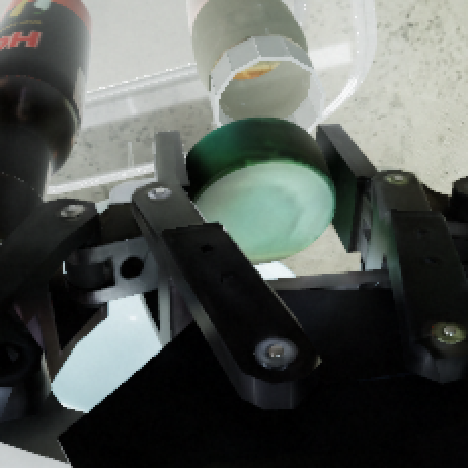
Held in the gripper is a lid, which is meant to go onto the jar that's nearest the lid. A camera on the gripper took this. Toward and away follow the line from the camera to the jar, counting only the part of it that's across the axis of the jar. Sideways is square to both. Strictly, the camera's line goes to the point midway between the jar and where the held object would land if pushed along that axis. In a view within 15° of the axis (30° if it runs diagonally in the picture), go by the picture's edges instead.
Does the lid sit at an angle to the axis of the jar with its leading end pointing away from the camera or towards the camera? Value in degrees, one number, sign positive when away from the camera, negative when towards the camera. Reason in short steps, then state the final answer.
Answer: Leading end at (250, 174)
10 mm back along its center line: (256, 199)
If it were straight, that would be at (256, 197)
The difference has a component of 1.3 px away from the camera
At about 2.72 px/mm, that's 1.3 / 2.72 = 0.5 mm
Its tail end leans asin(0.5 / 10) = 3° that way, so its leading end points towards the camera
So: -3
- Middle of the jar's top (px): (270, 106)
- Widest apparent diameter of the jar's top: 114 px
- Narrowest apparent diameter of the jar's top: 94 px
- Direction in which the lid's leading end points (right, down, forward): [-0.01, -0.63, 0.78]
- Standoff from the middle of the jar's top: 27.2 mm
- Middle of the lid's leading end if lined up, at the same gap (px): (288, 158)
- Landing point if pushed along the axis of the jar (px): (237, 121)
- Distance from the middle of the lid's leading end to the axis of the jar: 11.7 mm
